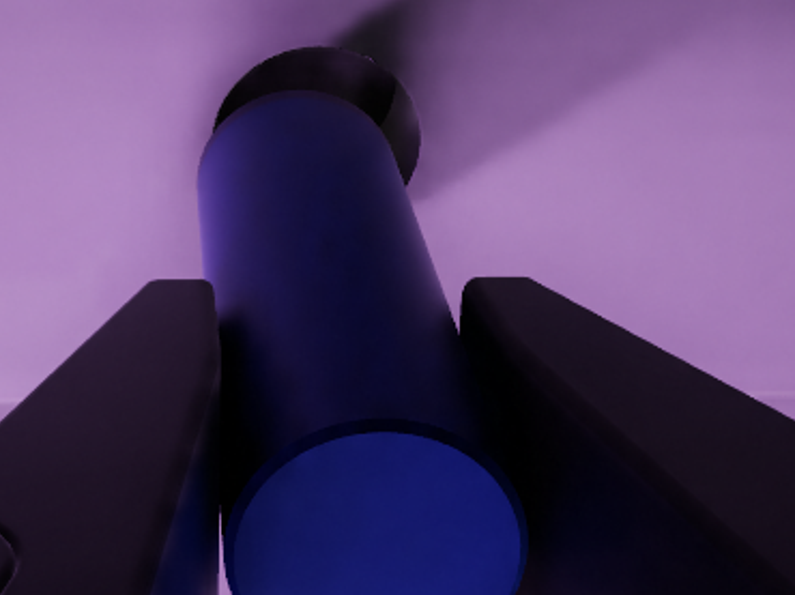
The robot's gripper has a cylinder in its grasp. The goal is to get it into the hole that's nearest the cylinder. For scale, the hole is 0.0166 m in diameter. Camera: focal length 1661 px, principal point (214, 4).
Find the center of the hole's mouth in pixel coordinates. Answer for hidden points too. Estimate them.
(316, 144)
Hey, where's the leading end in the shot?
(296, 180)
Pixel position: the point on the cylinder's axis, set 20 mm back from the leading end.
(318, 298)
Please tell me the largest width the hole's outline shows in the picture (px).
205 px
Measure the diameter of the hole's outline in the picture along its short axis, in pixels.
188 px
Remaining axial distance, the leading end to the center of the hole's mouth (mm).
2.2 mm
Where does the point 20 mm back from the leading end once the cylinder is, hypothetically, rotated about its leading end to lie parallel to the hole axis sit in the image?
(319, 304)
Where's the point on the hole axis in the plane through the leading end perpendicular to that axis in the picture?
(319, 155)
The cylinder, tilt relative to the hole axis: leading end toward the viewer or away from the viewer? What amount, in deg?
away, 1°
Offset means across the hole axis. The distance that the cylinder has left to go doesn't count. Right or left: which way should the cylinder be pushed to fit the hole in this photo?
It should be pushed to the right.
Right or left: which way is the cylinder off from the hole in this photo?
It's off to the left.
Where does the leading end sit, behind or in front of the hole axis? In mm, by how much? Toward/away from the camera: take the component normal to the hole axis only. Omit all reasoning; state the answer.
behind, 1.8 mm
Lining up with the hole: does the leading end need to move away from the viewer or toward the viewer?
toward
